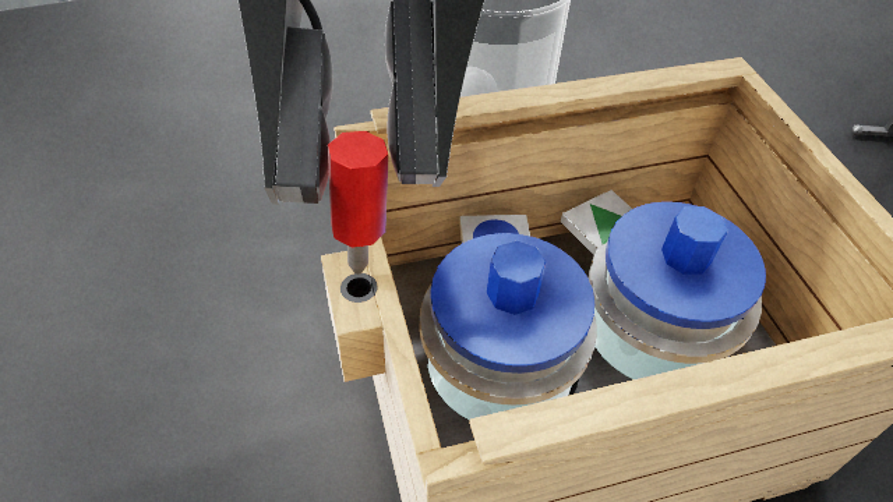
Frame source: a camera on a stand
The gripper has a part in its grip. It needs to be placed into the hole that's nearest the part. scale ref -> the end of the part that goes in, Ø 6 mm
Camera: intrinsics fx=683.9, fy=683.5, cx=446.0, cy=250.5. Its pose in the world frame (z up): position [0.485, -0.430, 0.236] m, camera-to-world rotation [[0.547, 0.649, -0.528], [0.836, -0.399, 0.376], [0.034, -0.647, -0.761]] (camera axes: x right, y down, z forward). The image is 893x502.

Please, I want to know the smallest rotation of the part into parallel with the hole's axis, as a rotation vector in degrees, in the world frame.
[4, 0, 0]
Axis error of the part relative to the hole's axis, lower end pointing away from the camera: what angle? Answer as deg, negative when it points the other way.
-1
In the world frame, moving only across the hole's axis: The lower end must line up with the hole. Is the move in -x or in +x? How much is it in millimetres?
+x, 3.3 mm
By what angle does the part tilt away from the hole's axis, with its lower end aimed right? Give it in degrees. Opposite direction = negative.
-4
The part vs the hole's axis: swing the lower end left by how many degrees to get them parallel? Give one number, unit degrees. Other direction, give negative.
-4
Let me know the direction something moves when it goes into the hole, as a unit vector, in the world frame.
[0.00, 0.00, -1.00]
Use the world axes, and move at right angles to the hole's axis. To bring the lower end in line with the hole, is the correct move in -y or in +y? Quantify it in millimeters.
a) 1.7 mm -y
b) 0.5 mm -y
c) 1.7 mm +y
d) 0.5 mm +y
a
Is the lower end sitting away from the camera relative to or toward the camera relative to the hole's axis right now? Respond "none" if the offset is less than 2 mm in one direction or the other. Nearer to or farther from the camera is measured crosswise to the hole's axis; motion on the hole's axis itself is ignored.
Away
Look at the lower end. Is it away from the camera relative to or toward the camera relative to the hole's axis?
Away
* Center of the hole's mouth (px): (359, 287)
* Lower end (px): (358, 270)
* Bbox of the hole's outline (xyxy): [346, 277, 371, 297]
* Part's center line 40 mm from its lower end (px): (358, 167)
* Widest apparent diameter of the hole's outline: 25 px
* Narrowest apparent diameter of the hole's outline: 19 px
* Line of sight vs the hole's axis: 38°
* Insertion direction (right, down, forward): [-0.03, 0.65, 0.76]
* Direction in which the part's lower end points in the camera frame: [-0.10, 0.67, 0.74]
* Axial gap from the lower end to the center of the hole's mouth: 3.1 mm
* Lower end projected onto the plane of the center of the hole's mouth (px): (358, 277)
